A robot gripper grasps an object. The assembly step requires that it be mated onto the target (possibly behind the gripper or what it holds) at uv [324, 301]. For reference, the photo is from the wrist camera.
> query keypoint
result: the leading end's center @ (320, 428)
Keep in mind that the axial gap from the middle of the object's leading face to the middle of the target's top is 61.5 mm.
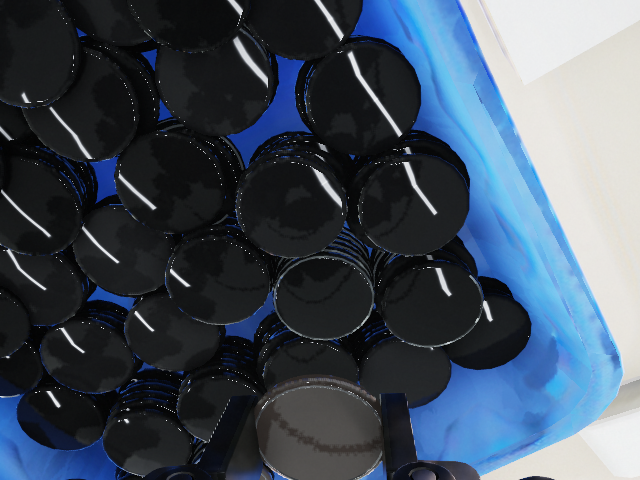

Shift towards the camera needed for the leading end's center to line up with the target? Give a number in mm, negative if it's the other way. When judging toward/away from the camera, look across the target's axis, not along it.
-1.3
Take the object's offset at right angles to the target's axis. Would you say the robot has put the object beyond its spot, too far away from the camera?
No
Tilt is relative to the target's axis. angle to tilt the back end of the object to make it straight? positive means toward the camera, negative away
-2°
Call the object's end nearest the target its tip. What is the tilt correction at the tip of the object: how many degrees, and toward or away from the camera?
2° toward the camera
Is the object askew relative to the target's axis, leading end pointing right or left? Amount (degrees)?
4 deg right
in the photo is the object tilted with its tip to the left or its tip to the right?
right
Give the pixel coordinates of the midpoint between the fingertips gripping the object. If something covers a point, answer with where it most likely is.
(320, 427)
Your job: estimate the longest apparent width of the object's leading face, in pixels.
139
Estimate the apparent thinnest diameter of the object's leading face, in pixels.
104
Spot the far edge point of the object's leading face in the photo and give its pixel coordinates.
(321, 478)
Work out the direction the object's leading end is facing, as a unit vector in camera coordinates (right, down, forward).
[0.07, -0.44, 0.89]
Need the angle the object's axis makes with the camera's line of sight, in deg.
44
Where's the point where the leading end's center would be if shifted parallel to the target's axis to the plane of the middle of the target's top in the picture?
(318, 298)
